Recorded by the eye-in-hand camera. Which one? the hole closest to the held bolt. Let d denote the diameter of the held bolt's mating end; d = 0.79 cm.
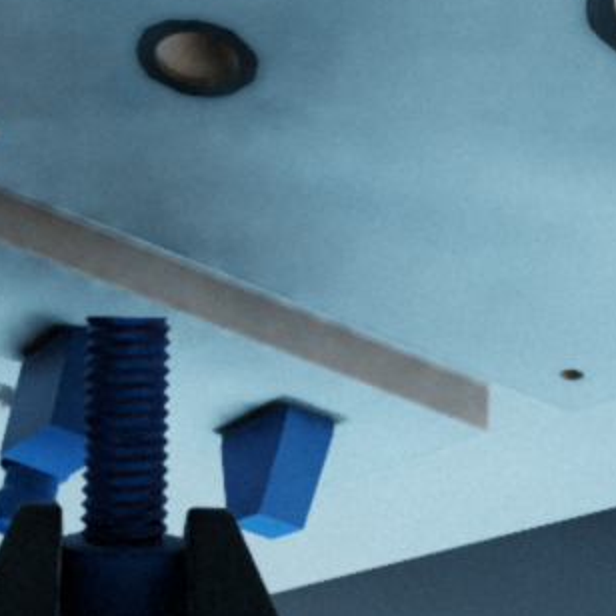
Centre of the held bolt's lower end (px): (128, 317)
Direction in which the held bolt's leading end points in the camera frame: [0.02, -0.99, 0.15]
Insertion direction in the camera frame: [0.18, -0.81, 0.55]
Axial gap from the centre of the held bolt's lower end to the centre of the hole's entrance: 29 mm
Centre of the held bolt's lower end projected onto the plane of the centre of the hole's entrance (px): (177, 68)
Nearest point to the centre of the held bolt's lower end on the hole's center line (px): (149, 310)
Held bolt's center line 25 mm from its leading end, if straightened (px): (73, 594)
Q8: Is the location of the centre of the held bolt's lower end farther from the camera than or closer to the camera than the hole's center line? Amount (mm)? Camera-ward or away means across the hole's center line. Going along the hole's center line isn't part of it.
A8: Farther, 2 mm
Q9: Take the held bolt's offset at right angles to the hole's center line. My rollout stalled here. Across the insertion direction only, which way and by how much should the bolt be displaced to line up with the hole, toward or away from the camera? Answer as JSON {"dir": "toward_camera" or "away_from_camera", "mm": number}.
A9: {"dir": "toward_camera", "mm": 2}
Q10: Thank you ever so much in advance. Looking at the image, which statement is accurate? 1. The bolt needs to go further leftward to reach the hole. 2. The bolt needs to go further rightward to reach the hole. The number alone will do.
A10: 2
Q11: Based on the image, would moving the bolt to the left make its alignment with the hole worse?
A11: Yes
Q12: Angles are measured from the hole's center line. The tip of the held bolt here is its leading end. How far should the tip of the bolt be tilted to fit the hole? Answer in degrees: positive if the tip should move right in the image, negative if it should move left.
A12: +10°
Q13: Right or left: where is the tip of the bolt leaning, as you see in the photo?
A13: left
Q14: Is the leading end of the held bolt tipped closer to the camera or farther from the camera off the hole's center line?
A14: Closer
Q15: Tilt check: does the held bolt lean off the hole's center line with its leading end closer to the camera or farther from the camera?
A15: Closer
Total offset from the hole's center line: 3 mm
